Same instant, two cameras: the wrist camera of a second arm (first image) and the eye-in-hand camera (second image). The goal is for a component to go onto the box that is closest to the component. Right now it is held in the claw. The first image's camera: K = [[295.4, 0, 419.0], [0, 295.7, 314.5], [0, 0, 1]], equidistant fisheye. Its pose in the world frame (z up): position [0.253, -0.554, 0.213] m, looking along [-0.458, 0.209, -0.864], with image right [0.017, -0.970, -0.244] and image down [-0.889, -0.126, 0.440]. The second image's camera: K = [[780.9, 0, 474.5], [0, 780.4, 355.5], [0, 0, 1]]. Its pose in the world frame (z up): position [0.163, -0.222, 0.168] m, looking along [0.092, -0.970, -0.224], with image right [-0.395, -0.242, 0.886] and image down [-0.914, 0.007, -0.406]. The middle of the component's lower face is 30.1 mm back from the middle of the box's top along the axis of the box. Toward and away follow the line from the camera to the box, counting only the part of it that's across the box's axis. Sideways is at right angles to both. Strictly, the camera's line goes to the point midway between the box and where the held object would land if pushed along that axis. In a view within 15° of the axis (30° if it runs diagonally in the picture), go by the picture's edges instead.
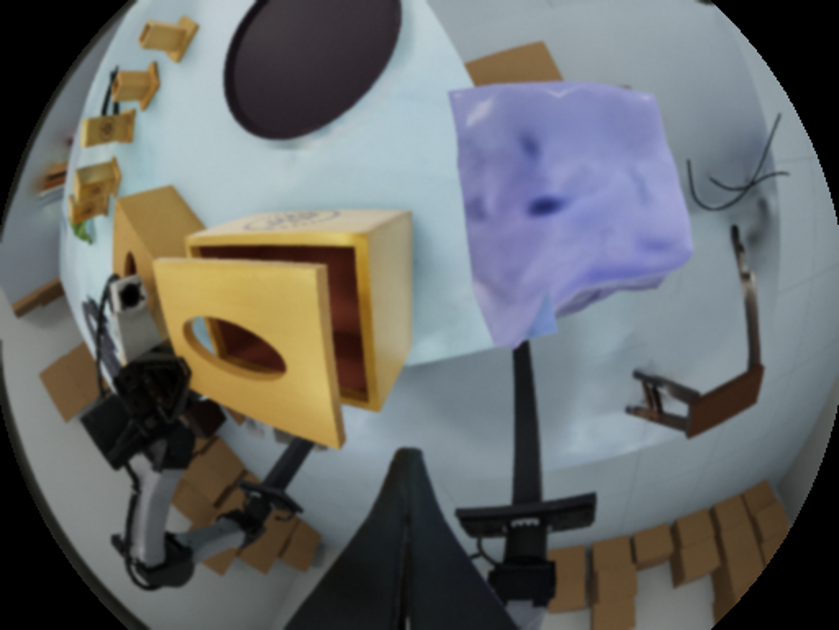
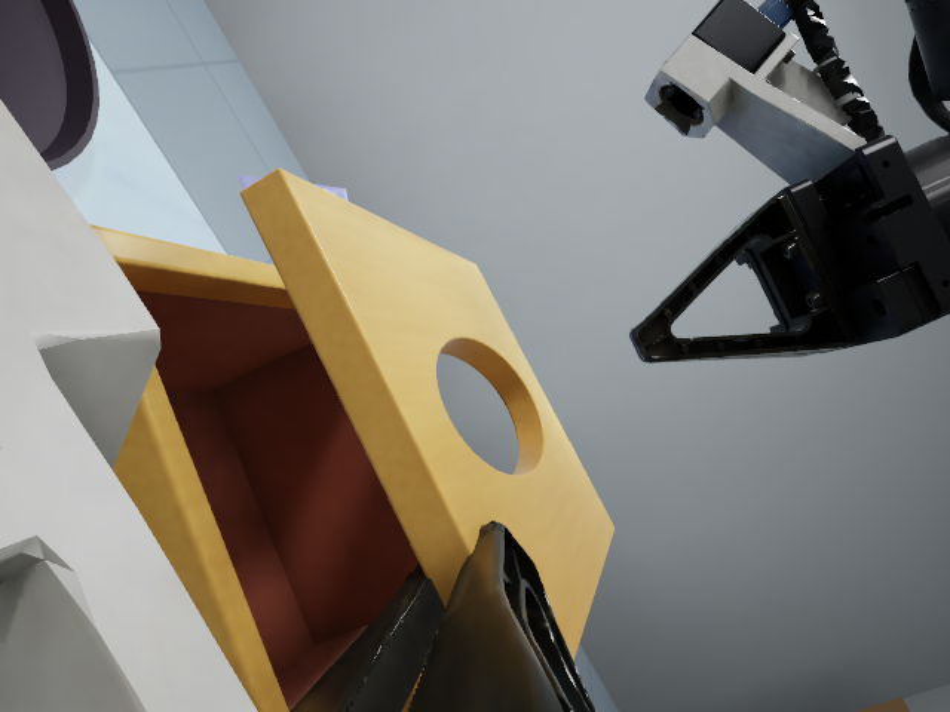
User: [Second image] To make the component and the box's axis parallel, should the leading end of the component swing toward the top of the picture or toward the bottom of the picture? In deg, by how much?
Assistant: 4.1° up
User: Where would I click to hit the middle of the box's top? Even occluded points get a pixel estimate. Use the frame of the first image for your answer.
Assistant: (265, 320)
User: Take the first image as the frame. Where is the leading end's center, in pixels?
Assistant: (235, 342)
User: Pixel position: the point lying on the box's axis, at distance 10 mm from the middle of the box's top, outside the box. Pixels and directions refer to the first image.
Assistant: (255, 327)
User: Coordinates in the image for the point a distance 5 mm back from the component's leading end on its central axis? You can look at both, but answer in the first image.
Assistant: (229, 346)
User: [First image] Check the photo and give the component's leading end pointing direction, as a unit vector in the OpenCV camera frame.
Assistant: [0.24, -0.38, 0.90]
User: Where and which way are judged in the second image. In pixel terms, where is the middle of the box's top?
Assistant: (370, 466)
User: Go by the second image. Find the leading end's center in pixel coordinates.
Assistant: (470, 422)
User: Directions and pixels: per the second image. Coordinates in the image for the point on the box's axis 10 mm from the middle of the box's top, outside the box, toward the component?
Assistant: (403, 452)
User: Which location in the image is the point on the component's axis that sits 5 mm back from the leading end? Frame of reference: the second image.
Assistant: (487, 413)
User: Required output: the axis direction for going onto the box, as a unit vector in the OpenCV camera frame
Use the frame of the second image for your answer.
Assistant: [-0.89, 0.41, 0.22]
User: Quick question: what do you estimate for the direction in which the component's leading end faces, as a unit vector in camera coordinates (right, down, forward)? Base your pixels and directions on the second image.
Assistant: [-0.86, 0.47, 0.21]
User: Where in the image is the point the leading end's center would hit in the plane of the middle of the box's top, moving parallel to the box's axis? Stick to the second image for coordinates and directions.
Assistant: (370, 465)
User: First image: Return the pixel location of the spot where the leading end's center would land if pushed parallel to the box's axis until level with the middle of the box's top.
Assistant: (265, 320)
